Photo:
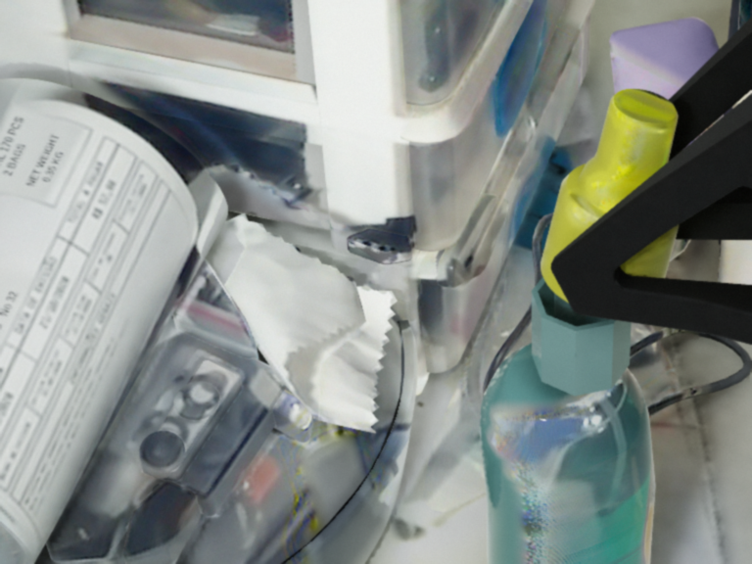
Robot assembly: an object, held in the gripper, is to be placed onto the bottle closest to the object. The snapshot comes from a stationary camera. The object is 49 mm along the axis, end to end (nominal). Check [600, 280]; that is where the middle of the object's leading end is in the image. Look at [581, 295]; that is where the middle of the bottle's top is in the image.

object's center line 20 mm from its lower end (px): [618, 211]
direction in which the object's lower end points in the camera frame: [-0.15, 0.79, 0.59]
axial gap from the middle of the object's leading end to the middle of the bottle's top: 3.4 mm
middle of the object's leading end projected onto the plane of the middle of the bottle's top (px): [599, 290]
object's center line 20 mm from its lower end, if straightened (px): [601, 217]
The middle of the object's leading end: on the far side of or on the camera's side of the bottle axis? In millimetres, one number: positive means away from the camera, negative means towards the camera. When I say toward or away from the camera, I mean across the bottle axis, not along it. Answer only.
1.7
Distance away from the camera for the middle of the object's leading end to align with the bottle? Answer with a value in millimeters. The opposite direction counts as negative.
-1.7
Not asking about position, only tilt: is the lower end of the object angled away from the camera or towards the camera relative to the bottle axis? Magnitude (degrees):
8 degrees towards
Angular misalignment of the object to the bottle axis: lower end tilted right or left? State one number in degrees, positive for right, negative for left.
-11
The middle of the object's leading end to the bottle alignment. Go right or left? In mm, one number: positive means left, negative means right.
4.3
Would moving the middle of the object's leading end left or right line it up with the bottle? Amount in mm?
4.3 mm left
